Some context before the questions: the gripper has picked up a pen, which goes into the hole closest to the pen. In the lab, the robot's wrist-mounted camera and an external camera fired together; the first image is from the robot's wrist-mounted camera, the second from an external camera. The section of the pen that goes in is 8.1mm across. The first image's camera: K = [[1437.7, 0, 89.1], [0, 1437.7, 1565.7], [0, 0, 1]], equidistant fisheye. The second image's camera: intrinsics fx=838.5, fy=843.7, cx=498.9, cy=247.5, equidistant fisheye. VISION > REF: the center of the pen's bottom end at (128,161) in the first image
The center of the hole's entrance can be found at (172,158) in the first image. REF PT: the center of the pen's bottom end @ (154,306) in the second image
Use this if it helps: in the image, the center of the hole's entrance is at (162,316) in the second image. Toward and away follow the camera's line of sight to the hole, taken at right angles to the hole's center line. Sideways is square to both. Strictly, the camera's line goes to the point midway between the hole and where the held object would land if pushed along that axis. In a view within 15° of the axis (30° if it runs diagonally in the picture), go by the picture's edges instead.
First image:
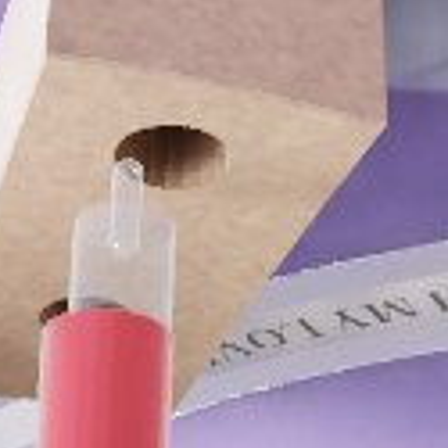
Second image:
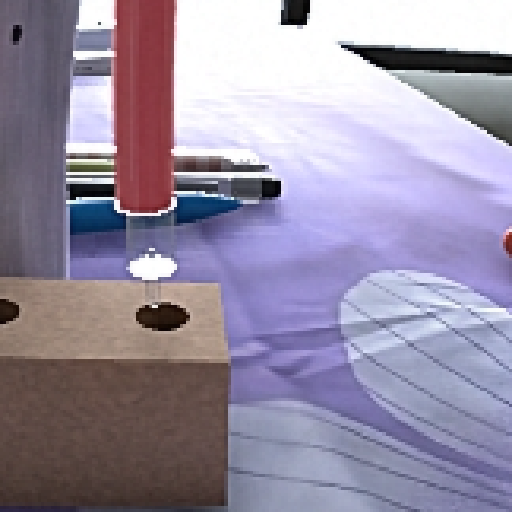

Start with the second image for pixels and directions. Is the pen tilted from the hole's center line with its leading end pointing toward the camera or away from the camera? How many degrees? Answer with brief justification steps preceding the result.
If it were straight, the pen would be seen about 61° from end-on
It's seen about 60° from end-on
Its tail end leans 61 - 60 = 1° toward the camera, so its leading end points away from the camera
Final answer: 1° away

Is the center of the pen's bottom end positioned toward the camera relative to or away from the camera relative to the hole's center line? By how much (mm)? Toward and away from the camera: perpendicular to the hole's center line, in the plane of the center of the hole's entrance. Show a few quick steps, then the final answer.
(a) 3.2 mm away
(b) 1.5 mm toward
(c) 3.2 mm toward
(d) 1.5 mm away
The second image: leading end at (154,306), hole at (162,316)
The first image: leading end at (128,161), hole at (172,158)
Let g be the gap along the axis, d the offset away from the second image's camera, and s the offset to the right in the second image
s ≈ -1.4 mm
In the second image it looks 1.7 mm out along the axis: 0.87 g + 0.49 d = 1.7
In the first image it looks -3.5 mm across the axis (right is positive): -0.97 d + 0.26 s = -3.5
Solving: g = 0.1 mm, d = 3.2 mm
Final answer: a

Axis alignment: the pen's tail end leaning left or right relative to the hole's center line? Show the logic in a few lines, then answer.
Leading end at (154,306)
50 mm back along its center line: (150,14)
If it were straight, that would be at (170,14)
The difference has a component of 19.7 px left
At about 6.41 px/mm, that's 19.7 / 6.41 = 3.1 mm
Its tail end leans asin(3.1 / 50) = 4° that way, so its leading end points right
Final answer: Left

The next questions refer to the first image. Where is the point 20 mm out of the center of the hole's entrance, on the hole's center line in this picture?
(165,334)

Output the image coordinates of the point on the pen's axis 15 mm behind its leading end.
(122,296)

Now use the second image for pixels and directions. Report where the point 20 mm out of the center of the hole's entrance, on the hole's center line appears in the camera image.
(165,206)

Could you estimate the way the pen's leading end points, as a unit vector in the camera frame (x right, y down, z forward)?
[-0.14, 0.90, 0.41]

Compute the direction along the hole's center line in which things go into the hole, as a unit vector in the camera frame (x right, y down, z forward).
[-0.19, 0.91, 0.38]

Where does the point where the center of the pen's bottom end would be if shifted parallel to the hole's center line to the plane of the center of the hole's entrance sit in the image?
(154,306)

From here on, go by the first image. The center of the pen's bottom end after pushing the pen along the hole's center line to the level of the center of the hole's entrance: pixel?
(129,159)
